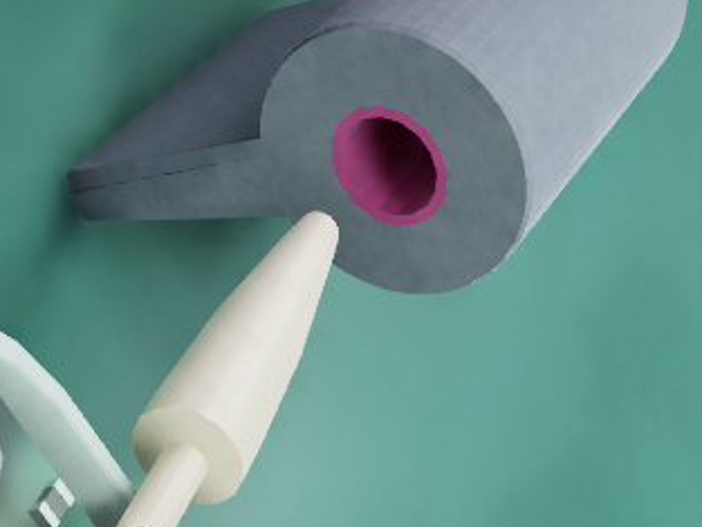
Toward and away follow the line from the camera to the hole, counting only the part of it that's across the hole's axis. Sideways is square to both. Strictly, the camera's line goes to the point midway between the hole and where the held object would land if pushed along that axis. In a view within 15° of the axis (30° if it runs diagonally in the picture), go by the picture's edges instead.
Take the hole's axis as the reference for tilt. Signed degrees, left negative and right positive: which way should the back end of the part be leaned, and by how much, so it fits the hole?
-8°

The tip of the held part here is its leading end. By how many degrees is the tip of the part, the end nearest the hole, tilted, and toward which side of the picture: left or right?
8° to the left

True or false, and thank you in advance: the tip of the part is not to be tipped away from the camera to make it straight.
True
